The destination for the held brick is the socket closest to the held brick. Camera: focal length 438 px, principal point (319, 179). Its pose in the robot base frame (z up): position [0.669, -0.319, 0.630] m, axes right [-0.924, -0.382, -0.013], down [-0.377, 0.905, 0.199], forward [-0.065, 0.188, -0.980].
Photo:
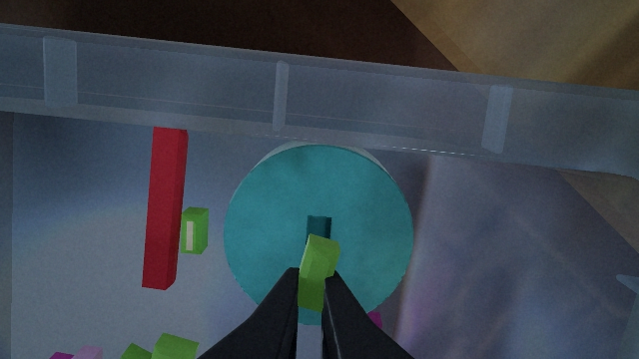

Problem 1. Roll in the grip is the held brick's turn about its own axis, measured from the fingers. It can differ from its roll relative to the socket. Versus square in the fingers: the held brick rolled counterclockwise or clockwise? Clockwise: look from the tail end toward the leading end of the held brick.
Clockwise

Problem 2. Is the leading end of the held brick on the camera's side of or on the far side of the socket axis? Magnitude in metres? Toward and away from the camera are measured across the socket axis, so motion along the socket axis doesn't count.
Camera's side, 0.0049 m

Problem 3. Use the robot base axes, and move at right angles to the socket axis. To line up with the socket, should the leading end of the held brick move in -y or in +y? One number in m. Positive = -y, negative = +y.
-0.0045

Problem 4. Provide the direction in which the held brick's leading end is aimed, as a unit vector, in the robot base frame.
[-0.02, 0.10, -1.00]

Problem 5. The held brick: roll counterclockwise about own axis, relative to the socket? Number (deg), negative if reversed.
-12

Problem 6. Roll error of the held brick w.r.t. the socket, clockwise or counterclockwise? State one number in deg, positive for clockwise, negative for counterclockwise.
12

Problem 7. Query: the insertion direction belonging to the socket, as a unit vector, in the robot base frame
[0.00, 0.00, -1.00]

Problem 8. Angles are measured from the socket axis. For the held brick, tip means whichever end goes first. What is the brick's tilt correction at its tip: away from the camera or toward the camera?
The tip needs 6° toward the camera.

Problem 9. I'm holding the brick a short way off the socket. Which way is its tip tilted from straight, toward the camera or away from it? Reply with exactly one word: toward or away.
away

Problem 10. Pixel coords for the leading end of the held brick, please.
(315, 266)

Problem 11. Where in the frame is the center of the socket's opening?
(318, 239)

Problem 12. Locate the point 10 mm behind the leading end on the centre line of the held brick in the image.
(315, 278)

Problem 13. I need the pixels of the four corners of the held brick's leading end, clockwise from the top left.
(309, 233), (338, 241), (321, 298), (292, 290)

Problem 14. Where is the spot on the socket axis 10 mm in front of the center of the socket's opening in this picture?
(317, 249)

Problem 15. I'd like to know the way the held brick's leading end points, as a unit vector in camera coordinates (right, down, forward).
[-0.01, -0.10, 0.99]

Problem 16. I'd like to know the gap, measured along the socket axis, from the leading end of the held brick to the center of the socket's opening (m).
0.0353 m

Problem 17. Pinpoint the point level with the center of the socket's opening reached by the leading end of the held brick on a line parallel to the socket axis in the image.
(317, 225)
